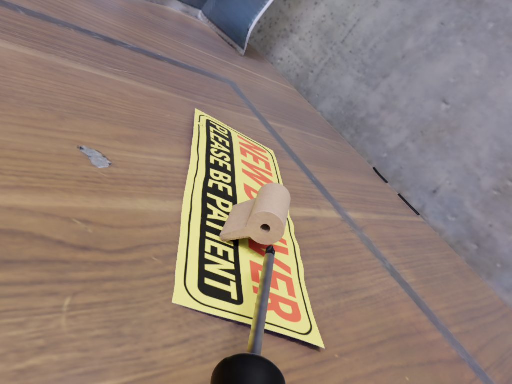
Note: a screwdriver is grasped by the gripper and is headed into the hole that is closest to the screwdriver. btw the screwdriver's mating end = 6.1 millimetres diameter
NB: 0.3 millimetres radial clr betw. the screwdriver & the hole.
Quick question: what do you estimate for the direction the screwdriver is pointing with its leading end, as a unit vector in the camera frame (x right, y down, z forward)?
[0.12, -0.36, 0.93]
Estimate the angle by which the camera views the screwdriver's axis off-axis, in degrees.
29
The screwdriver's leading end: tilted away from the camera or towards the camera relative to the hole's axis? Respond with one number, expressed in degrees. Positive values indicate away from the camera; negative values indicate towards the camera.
+4
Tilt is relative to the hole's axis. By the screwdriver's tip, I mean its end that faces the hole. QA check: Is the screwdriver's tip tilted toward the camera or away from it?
The tip is tilted 4° away from the camera.
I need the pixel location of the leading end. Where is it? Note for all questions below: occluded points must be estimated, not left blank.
(271, 245)
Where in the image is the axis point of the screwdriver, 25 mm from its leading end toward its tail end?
(267, 267)
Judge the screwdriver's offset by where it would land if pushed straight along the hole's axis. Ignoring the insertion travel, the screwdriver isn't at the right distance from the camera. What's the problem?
It's too close to the camera.
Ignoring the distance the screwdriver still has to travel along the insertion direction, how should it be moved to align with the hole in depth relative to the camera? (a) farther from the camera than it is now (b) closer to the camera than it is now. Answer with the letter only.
a
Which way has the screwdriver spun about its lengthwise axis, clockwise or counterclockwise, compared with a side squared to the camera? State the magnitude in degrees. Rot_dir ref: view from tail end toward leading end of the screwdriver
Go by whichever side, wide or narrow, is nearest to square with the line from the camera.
Can't tell exactly from this view: probably between 11° counterclockwise and 41° counterclockwise. I'd look again from closer, or from another side.
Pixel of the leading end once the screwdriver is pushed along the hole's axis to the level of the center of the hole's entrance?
(275, 228)
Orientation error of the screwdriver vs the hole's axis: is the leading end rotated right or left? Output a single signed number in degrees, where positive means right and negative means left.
-2
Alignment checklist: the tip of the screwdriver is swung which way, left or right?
left
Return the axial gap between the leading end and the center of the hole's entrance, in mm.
21
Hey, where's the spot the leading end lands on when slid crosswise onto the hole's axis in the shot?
(260, 245)
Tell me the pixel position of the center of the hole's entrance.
(265, 228)
